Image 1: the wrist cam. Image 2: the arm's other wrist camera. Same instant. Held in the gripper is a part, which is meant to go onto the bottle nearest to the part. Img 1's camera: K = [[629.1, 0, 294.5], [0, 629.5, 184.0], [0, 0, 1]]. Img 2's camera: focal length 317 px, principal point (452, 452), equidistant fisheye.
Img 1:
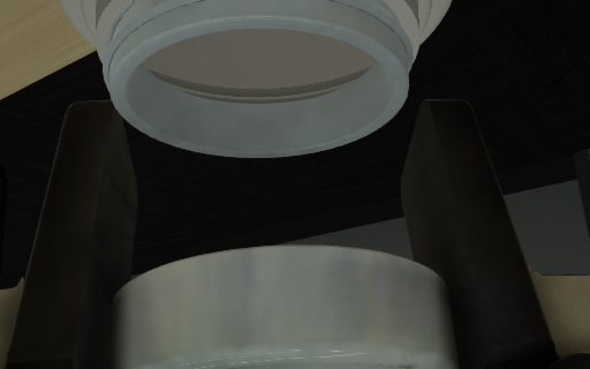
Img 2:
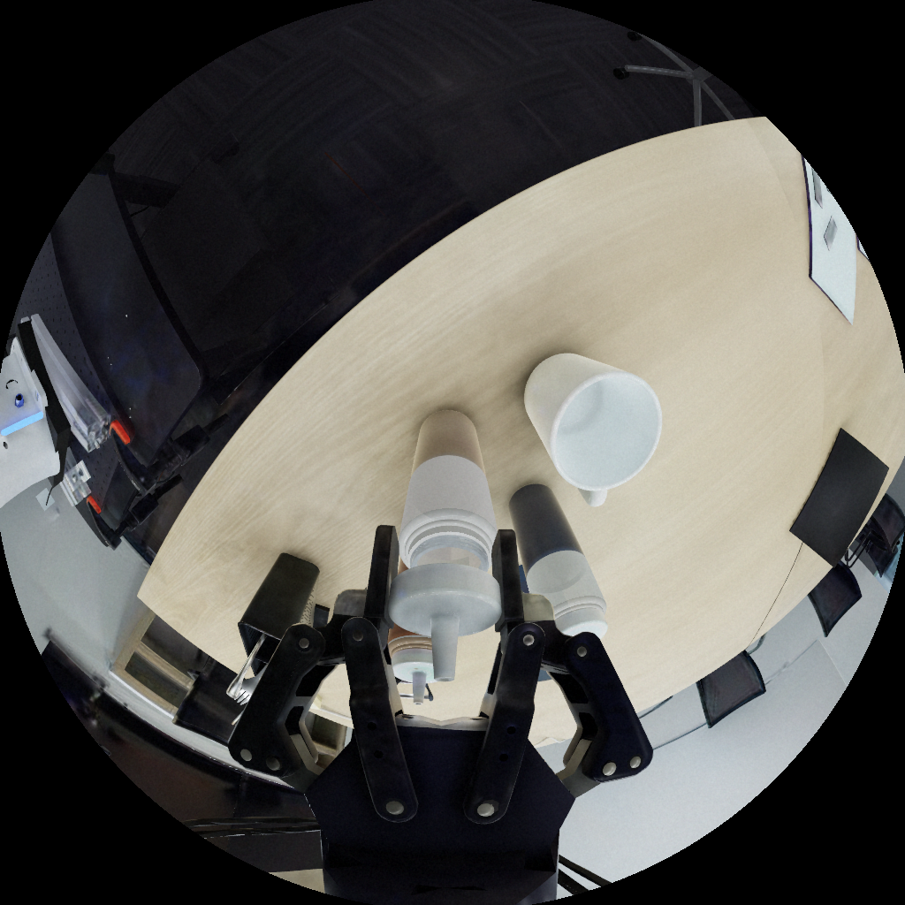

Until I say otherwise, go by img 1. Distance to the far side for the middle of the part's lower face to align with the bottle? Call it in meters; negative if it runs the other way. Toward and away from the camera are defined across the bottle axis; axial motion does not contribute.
-0.0122
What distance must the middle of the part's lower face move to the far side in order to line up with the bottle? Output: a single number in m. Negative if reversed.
-0.0122
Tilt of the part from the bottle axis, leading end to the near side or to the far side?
far side
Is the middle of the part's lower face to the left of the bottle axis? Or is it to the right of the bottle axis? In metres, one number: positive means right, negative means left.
0.0017
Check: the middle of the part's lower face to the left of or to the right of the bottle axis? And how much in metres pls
0.0017 m right
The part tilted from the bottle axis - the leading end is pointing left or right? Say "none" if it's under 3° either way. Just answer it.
none
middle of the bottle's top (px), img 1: (261, 103)
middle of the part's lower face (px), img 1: (281, 307)
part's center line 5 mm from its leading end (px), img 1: (282, 348)
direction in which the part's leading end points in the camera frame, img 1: [-0.05, -0.88, 0.48]
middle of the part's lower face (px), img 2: (445, 592)
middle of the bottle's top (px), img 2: (449, 571)
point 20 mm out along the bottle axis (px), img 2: (449, 608)
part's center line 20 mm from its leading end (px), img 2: (444, 642)
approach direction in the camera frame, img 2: [-0.02, -0.44, 0.90]
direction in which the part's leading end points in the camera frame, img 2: [-0.01, -0.58, 0.82]
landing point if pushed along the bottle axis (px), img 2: (445, 552)
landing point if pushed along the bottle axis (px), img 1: (276, 145)
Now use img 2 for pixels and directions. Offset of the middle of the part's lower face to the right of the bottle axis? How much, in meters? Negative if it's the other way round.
-0.0018
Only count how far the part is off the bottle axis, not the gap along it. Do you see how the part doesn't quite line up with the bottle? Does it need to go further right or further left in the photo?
It needs to go further right.
